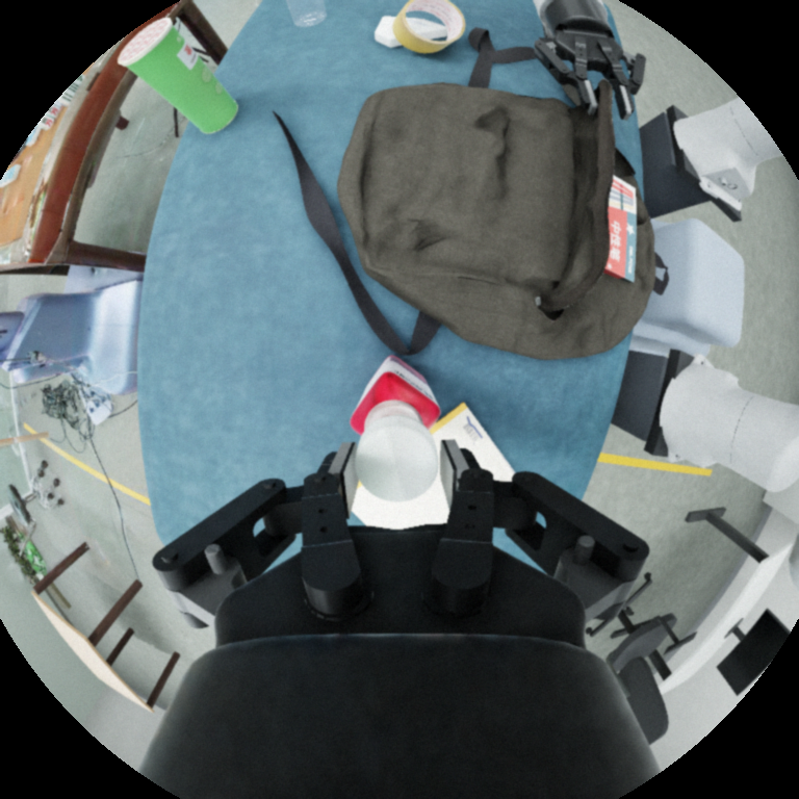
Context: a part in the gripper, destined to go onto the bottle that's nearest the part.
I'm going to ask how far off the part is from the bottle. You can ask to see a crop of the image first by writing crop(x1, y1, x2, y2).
crop(350, 350, 510, 510)
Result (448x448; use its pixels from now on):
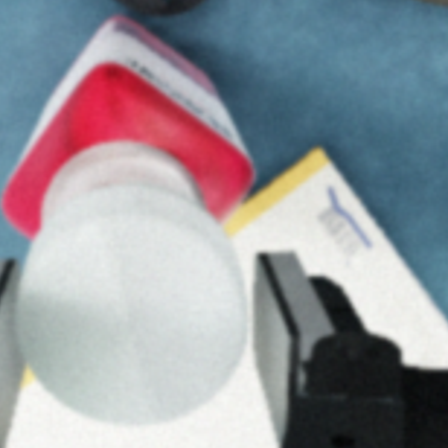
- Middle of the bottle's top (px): (123, 251)
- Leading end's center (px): (133, 286)
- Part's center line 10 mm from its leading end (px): (133, 308)
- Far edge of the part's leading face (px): (132, 382)
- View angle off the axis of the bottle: 21°
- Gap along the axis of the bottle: 30.6 mm
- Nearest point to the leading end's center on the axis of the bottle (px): (122, 309)
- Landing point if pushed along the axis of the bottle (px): (133, 232)
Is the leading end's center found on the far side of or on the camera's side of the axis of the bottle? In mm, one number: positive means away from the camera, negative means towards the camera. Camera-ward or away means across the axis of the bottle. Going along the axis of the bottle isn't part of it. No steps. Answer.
-4.7
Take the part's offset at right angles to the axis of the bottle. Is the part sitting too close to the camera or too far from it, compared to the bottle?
Too close
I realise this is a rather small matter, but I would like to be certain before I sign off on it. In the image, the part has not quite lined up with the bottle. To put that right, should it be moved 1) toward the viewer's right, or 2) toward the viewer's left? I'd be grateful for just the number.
2
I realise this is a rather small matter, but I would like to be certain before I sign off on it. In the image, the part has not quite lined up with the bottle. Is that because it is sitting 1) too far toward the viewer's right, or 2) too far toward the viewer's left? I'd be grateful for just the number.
1
